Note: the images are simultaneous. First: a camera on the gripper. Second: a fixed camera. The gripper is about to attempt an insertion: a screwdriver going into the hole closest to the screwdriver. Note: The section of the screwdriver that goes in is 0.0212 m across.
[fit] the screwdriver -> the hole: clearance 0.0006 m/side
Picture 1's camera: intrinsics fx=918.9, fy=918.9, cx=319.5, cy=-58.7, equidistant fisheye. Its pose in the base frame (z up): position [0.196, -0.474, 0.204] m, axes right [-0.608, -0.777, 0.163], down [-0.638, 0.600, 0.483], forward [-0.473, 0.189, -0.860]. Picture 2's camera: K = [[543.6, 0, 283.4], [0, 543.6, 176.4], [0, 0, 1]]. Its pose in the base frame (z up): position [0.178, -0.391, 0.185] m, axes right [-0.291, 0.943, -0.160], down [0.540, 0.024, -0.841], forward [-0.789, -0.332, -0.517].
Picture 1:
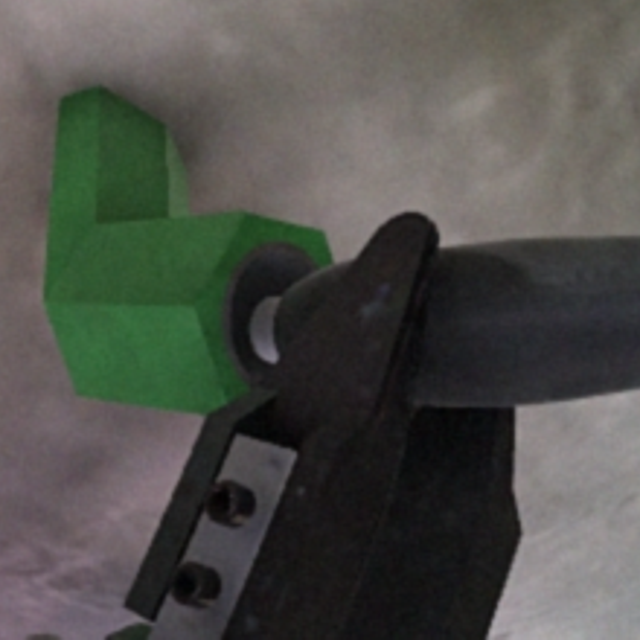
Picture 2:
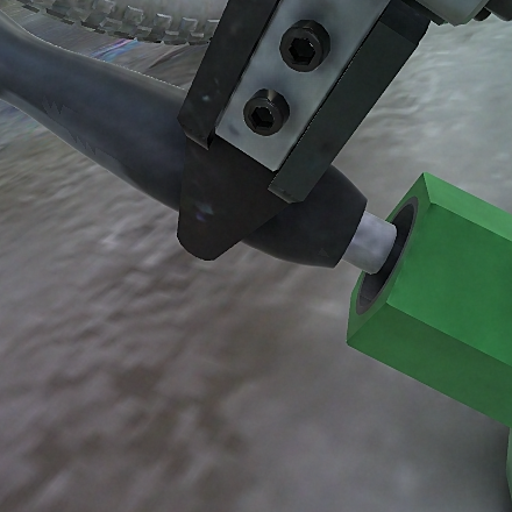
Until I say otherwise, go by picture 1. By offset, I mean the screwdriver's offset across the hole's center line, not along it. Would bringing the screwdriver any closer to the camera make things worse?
Yes

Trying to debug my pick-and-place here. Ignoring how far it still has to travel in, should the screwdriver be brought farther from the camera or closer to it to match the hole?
Farther

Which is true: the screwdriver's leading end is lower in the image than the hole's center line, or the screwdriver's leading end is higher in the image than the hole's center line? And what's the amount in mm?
lower, 1.7 mm
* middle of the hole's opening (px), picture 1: (281, 319)
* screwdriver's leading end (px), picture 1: (271, 329)
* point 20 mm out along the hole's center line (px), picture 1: (381, 317)
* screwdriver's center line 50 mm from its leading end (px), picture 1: (564, 318)
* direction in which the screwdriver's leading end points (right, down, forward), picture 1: [-0.75, 0.28, 0.60]
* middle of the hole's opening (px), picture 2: (385, 254)
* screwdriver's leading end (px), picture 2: (385, 250)
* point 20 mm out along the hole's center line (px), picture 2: (295, 209)
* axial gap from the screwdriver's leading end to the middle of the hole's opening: 1.2 mm
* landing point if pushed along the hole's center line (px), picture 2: (390, 253)
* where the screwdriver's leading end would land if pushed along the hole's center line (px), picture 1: (265, 329)

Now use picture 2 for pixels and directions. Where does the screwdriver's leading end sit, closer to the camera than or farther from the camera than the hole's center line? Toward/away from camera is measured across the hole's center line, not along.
closer

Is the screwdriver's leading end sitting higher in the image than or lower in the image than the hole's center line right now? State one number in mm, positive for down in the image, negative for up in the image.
-0.6
